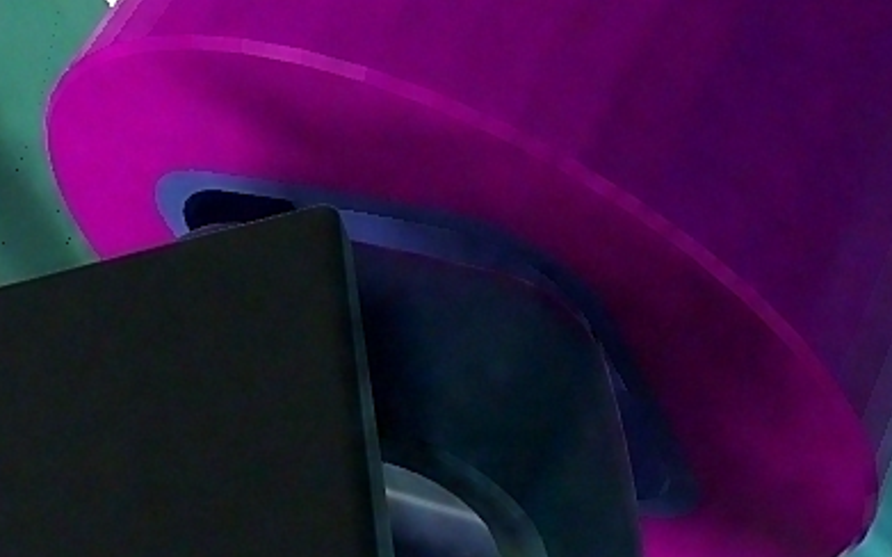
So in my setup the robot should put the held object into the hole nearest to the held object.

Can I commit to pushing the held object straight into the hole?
No. Swing the held object's back end 9° away from the camera, pivoting on its leading end. Twist it 7° counterclockwise, as seen from its back end. Move the held object 1.0 mm left and 9.4 mm away from the camera. Then guide it straight in.
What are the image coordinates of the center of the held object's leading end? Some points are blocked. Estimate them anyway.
(429, 369)
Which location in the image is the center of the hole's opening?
(422, 350)
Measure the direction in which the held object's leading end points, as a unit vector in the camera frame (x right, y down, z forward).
[0.46, -0.70, 0.55]
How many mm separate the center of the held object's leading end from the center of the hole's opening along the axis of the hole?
4.9 mm
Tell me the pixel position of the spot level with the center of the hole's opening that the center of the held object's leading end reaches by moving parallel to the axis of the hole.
(460, 309)
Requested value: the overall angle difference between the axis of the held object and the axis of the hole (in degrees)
9°
